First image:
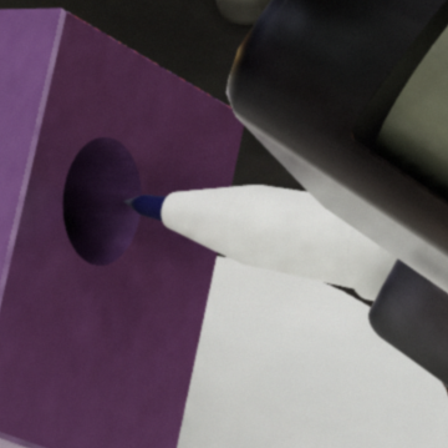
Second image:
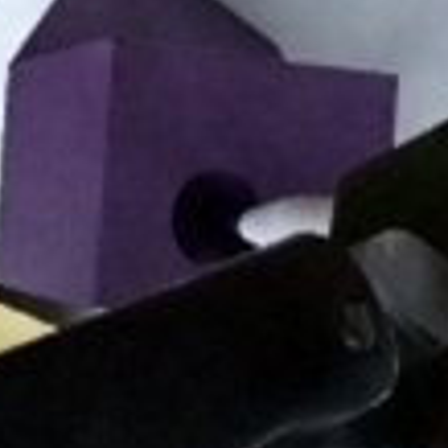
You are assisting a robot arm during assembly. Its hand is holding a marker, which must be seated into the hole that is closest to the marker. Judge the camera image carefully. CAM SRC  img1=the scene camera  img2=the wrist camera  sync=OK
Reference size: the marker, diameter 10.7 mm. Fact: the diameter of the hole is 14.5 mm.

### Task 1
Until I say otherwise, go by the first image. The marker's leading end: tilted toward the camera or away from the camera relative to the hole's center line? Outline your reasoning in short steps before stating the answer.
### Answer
Leading end at [123, 201]
30 mm back along its center line: [347, 242]
If it were straight, that would be at [356, 213]
The difference has a component of 6.5 px toward the camera
At about 5.17 px/mm, that's 6.5 / 5.17 = 1.3 mm
Its tail end leans asin(1.3 / 30) = 2° that way, so its leading end points away from the camera
=> Away

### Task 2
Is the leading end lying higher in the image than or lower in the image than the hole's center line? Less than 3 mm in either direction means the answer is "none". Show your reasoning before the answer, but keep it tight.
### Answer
Leading end at [123, 201], hole at [103, 201]
Gap along the axis ≈ 3.0 mm
Pushed straight in, it lands at [101, 200]
Its miss has a component of 1.2 px up in the image
Scale that way ≈ 8.83 px/mm
Offset = 1.2 / 8.83 = 0.1 mm
=> none

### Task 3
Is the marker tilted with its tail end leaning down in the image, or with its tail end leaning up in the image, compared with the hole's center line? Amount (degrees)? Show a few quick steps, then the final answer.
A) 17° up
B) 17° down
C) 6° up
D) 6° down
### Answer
Leading end at [123, 201]
30 mm back along its center line: [347, 242]
If it were straight, that would be at [356, 213]
The difference has a component of 28.8 px down in the image
At about 9.73 px/mm, that's 28.8 / 9.73 = 3.0 mm
Its tail end leans asin(3.0 / 30) = 6° that way, so its leading end points up in the image
=> D
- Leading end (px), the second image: [226, 222]
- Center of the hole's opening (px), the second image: [217, 219]
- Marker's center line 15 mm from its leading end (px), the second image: [283, 227]
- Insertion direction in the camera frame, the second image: [-0.51, 0.10, 0.86]
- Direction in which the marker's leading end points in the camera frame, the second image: [-0.59, 0.07, 0.80]
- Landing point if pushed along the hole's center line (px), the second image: [217, 221]

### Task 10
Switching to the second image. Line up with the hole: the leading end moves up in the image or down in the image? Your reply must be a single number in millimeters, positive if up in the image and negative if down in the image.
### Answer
0.3
